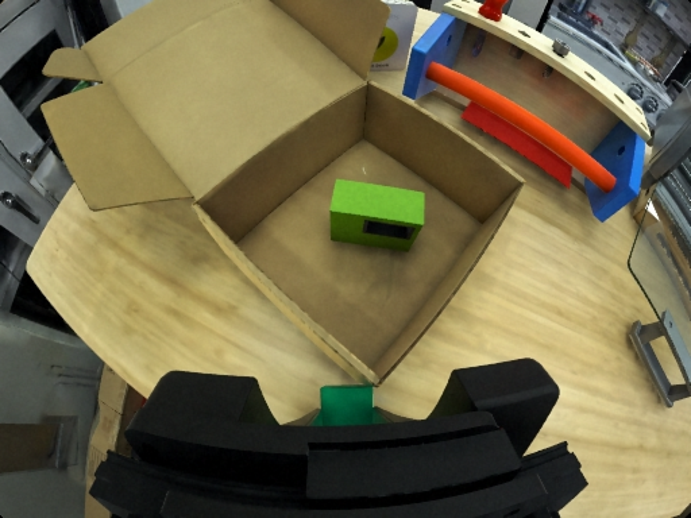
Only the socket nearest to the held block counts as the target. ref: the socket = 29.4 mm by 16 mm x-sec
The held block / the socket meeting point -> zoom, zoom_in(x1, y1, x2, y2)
zoom_in(240, 160, 530, 450)
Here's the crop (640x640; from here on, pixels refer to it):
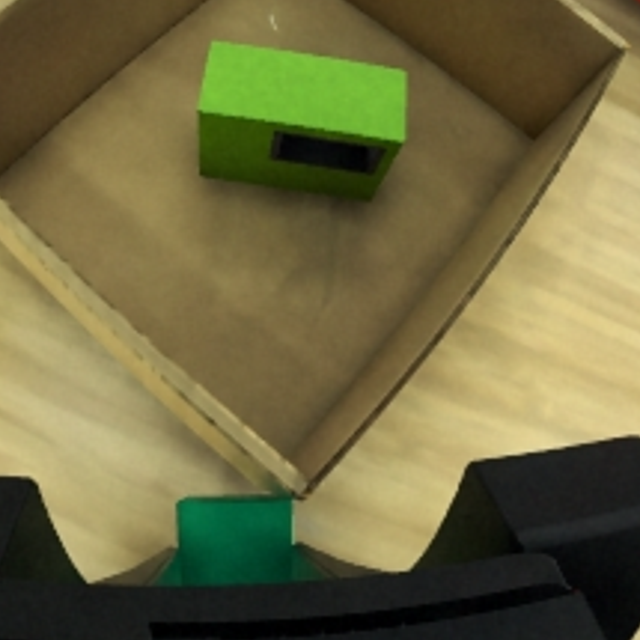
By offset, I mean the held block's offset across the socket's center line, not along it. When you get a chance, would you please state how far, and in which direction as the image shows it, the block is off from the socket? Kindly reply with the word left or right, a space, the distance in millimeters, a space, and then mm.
left 13 mm
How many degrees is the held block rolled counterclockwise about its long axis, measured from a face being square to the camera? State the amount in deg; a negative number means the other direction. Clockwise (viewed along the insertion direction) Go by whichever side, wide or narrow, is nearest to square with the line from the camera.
7
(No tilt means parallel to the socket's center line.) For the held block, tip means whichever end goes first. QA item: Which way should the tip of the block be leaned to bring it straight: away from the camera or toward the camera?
The tip should be leaned 4° away from the camera.
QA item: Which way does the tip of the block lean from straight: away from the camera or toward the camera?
The tip leans 4° toward the camera.
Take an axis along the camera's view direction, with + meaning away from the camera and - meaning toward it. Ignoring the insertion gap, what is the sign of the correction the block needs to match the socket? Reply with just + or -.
+
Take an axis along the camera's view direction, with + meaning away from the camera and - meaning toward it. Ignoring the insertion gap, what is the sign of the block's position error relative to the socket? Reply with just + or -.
-
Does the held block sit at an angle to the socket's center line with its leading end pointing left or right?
left
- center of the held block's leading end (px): [236, 498]
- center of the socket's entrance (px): [326, 153]
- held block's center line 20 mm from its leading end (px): [238, 572]
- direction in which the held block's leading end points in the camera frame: [-0.03, -0.95, 0.32]
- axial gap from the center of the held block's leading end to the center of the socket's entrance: 105 mm
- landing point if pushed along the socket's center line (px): [284, 137]
